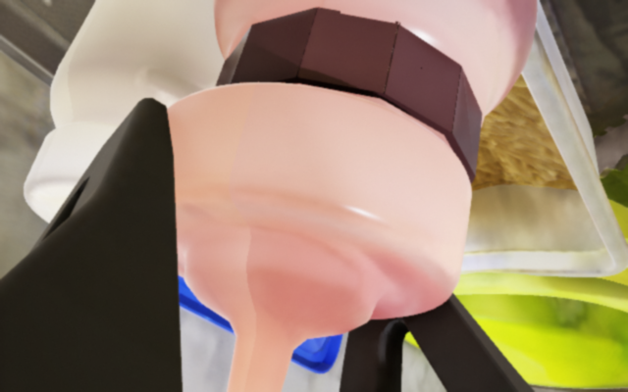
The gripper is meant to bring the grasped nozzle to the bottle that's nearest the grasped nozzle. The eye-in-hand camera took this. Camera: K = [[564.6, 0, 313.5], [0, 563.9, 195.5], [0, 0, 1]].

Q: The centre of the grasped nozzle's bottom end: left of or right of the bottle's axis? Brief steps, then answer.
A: Leading end at [306, 179], bottle at [332, 168]
Gap along the axis ≈ 5.3 mm
Pushed straight on, it lands at [312, 154]
Its miss has a component of 23.1 px left
Scale that way ≈ 5.48 px/mm
Offset = 23.1 / 5.48 = 4.2 mm
Answer: left

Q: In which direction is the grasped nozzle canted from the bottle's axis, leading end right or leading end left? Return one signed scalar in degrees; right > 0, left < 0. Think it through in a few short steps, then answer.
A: Leading end at [306, 179]
30 mm back along its center line: [266, 349]
If it were straight, that would be at [262, 348]
The difference has a component of 3.8 px right
At about 6.56 px/mm, that's 3.8 / 6.56 = 0.6 mm
Its rear end leans asin(0.6 / 30) = 1° that way, so its leading end points left
Answer: -1

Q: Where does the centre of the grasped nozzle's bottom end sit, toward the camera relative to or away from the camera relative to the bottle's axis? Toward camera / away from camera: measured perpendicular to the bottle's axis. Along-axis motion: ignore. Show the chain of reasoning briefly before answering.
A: Leading end at [306, 179], bottle at [332, 168]
Gap along the axis ≈ 5.3 mm
Pushed straight on, it lands at [312, 154]
Its miss has a component of 8.8 px toward the camera
Scale that way ≈ 2.73 px/mm
Offset = 8.8 / 2.73 = 3.2 mm
Answer: toward
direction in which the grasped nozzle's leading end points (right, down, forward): [0.20, -0.88, 0.44]
